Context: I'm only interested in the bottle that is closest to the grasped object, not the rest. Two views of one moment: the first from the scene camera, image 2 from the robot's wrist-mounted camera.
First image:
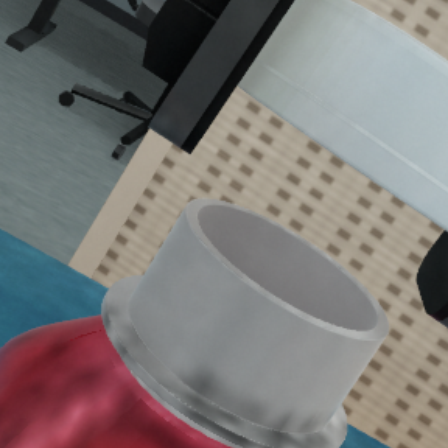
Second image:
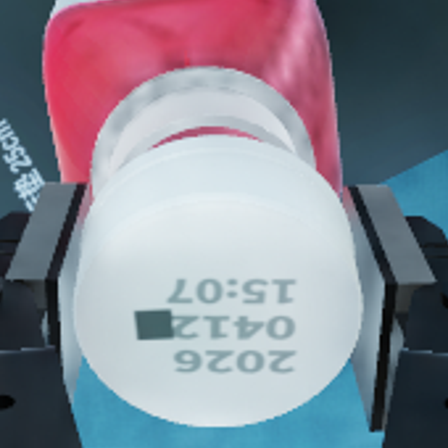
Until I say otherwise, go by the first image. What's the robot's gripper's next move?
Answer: Swing the grasped object's rear end 9° to the near side, pivoting on its leading end. Then slide it straight on.
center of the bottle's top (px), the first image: (289, 264)
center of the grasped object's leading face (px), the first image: (354, 166)
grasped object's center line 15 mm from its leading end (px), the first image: (416, 76)
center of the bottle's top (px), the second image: (210, 213)
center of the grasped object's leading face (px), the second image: (216, 255)
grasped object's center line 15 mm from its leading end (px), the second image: (217, 316)
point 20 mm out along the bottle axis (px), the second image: (218, 266)
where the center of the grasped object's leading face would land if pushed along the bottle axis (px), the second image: (209, 211)
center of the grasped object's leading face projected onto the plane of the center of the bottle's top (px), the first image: (290, 265)
